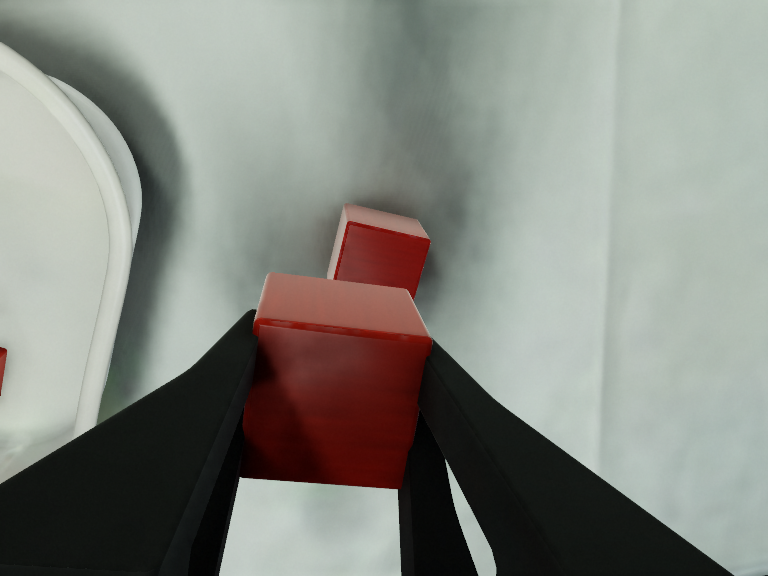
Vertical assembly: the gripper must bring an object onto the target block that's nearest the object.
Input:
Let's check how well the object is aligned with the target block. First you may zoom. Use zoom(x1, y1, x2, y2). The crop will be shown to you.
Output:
zoom(160, 150, 520, 510)
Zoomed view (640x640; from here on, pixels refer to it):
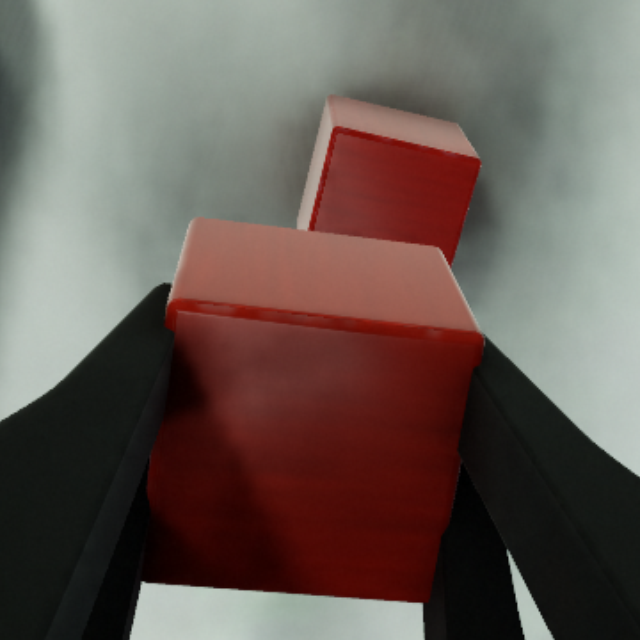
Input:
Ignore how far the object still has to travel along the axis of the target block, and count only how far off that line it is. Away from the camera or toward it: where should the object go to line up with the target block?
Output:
Away from it
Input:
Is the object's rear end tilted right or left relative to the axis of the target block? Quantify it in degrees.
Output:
Right, 1°
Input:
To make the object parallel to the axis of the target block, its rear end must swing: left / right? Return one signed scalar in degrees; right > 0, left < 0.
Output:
-1
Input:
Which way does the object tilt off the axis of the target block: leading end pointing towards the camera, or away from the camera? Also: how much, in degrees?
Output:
Away, 3°
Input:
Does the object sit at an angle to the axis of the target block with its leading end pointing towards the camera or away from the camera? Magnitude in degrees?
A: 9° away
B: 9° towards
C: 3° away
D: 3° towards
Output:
C
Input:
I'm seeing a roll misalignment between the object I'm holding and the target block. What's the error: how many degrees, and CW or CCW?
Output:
5° CCW
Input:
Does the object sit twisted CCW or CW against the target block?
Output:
It sits twisted 5° CCW.
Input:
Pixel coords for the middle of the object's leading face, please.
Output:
x=301, y=346
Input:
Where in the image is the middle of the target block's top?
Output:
x=389, y=217
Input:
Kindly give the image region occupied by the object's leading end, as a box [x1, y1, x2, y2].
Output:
[164, 213, 442, 467]
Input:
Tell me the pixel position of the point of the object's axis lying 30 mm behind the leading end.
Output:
x=308, y=459
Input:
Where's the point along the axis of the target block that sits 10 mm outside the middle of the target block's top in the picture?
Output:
x=394, y=233
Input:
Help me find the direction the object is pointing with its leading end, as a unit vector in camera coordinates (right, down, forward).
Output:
[-0.11, -0.29, 0.95]
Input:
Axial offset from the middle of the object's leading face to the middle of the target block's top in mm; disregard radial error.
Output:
79.9 mm
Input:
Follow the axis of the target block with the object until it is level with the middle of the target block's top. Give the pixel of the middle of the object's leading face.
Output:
x=294, y=172
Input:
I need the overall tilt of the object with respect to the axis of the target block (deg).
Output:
3°
